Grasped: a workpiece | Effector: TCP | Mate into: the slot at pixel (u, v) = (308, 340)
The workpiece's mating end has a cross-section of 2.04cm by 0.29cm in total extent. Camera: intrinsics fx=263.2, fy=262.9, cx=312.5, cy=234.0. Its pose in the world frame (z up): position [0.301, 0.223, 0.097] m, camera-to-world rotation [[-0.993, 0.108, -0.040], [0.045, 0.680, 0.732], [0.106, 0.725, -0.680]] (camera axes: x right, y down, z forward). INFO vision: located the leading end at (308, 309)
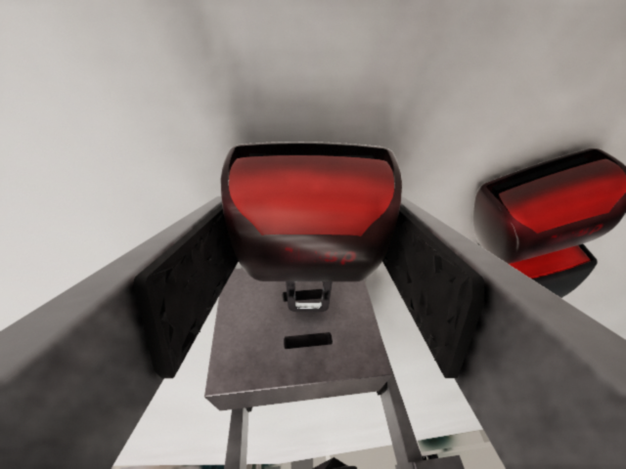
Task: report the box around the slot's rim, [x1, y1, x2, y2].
[283, 332, 332, 349]
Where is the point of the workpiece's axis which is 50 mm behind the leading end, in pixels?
(309, 247)
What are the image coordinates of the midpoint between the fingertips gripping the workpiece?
(310, 229)
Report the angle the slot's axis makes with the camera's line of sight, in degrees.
21.5°
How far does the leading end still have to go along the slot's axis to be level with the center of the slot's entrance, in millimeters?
3.2 mm
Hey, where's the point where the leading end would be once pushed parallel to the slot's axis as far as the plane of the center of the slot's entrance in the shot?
(308, 312)
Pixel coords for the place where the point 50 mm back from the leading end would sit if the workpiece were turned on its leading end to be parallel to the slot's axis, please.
(311, 246)
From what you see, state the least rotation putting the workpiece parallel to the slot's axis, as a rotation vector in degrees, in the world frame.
[0, 0, -1]
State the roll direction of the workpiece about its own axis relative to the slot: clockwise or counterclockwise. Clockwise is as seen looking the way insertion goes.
clockwise
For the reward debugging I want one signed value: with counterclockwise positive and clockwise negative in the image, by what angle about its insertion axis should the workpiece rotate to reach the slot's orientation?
5.9°
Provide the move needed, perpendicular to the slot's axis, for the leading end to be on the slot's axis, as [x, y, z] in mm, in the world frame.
[1.4, -0.1, 14.5]
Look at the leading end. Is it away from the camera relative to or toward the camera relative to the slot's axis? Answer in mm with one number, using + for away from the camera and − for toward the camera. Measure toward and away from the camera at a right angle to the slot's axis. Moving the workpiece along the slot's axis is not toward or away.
14.5
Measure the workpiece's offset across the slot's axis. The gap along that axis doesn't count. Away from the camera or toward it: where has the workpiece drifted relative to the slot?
Away from it
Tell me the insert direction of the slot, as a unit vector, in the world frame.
[0.08, 1.00, 0.00]
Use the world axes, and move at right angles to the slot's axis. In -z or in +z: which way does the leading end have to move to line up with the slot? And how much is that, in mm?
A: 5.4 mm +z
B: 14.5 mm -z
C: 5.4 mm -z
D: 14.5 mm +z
D
